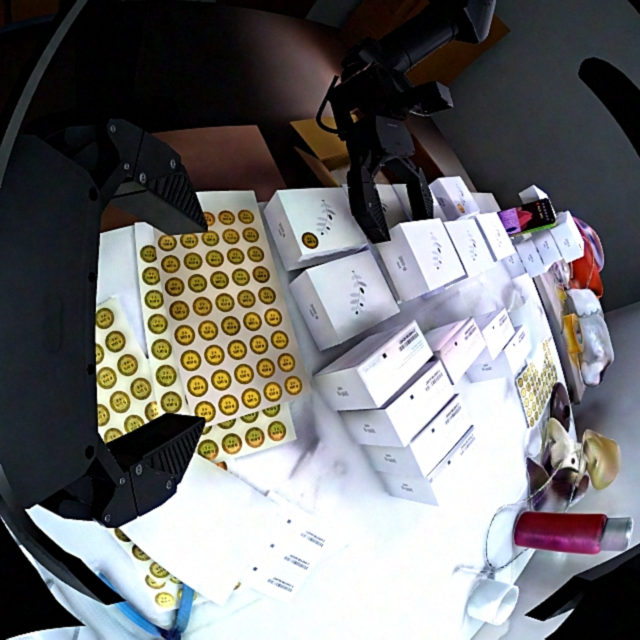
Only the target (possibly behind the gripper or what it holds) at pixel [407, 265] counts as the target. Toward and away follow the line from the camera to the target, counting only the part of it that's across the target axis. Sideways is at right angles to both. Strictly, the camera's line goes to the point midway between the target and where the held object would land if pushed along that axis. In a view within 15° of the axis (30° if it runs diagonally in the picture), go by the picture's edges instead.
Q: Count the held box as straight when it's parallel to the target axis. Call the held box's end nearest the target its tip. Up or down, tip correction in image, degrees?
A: Down 2°
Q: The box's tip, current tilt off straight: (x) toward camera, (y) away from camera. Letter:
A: x
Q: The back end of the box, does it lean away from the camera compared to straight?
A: Yes
